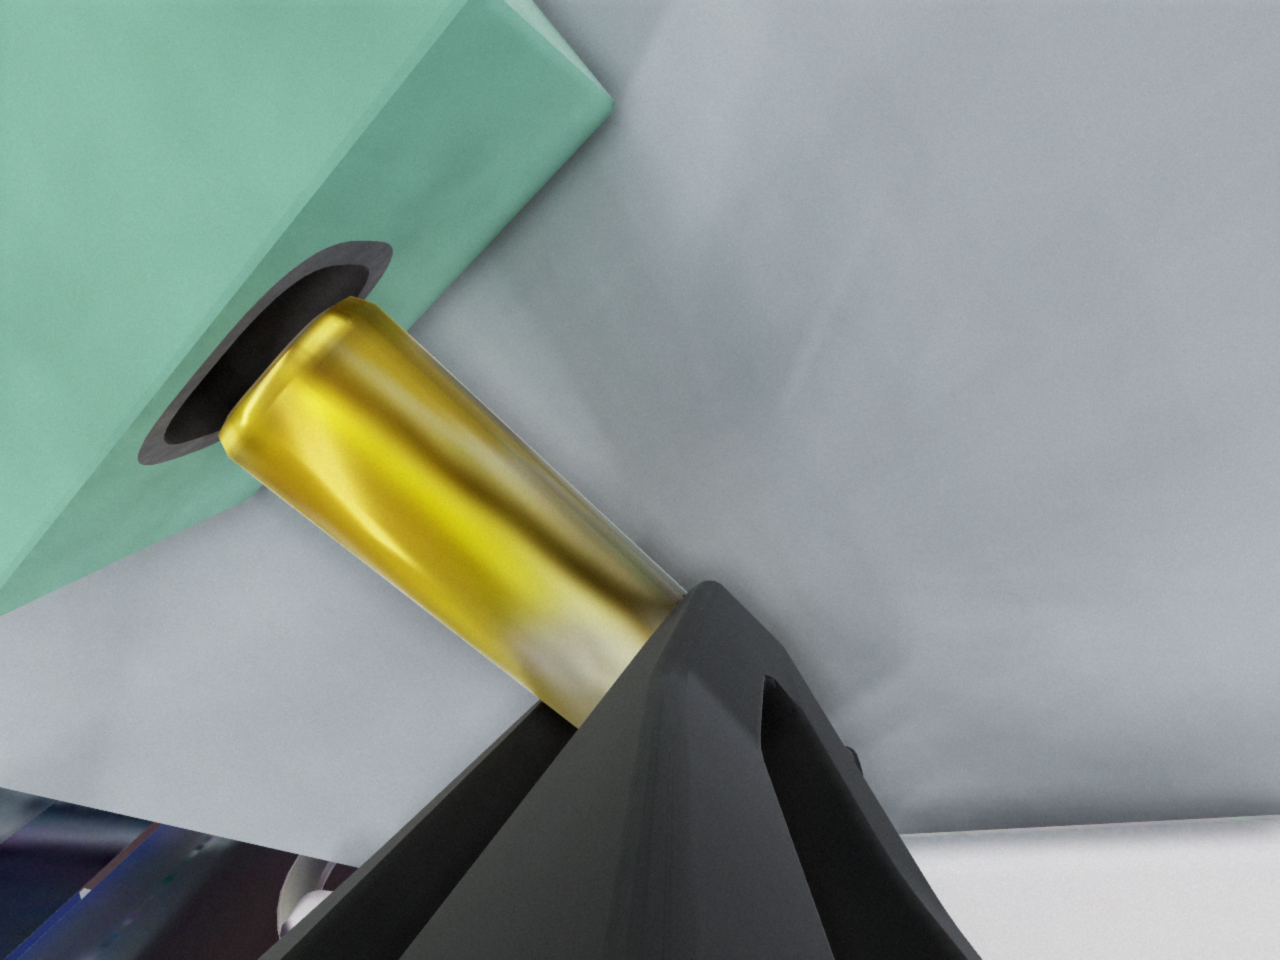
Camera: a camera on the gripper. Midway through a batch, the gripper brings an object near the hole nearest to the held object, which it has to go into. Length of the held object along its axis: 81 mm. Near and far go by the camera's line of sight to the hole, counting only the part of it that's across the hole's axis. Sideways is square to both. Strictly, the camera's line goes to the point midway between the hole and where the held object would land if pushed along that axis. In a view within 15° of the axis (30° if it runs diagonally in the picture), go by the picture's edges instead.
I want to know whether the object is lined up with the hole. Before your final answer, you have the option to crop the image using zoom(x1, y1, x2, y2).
zoom(30, 120, 790, 880)
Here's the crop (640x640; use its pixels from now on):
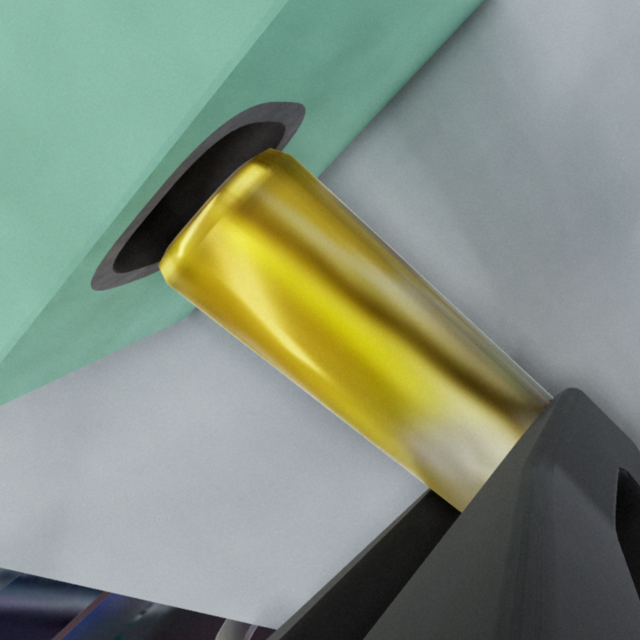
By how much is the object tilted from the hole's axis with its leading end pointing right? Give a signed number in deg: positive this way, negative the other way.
-7
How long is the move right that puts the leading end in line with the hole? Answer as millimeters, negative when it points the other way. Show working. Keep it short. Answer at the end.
Leading end at (210, 204), hole at (201, 199)
Gap along the axis ≈ 1.1 mm
Pushed straight in, it lands at (203, 197)
Its miss has a component of 3.3 px right
Scale that way ≈ 9.27 px/mm
Offset = 3.3 / 9.27 = 0.4 mm
Answer: -0.4
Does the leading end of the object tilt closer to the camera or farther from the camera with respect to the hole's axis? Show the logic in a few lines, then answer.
If it were straight, the object would be seen about 73° from end-on
It's seen about 83° from end-on
Its tail end leans 83 - 73 = 10° farther from the camera, so its leading end points closer to the camera
Answer: closer
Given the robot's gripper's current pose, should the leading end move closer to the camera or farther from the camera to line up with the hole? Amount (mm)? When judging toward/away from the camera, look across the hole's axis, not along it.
closer, 0.1 mm
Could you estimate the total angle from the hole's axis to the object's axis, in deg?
13°
